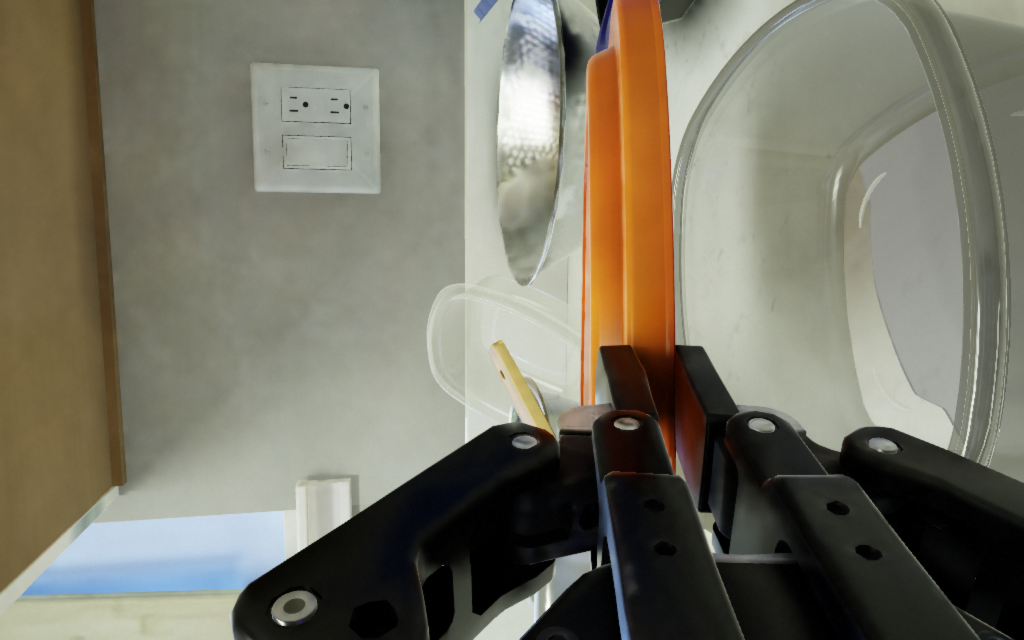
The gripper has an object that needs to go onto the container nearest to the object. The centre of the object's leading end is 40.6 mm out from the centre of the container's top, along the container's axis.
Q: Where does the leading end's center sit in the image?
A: (640, 277)

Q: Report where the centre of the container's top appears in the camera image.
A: (769, 276)

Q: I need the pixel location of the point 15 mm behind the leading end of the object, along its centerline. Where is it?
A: (597, 277)

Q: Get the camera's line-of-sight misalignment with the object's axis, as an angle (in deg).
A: 84 degrees

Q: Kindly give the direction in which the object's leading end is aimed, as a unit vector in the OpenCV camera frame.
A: [1.00, 0.01, -0.08]

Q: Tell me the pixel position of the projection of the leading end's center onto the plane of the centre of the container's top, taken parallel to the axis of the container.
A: (746, 277)

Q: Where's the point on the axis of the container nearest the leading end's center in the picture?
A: (657, 276)

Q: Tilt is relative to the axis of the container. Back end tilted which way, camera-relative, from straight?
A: Away from the camera.

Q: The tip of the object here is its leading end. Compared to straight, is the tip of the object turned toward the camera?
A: Yes

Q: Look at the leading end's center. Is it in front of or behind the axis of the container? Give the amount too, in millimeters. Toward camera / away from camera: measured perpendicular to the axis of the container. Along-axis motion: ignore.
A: Behind, 15.6 mm

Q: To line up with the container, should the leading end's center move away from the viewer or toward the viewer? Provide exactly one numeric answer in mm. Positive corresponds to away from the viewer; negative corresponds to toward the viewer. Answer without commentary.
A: -15.6

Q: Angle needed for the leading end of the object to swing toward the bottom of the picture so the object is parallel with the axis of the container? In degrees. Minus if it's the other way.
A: -1
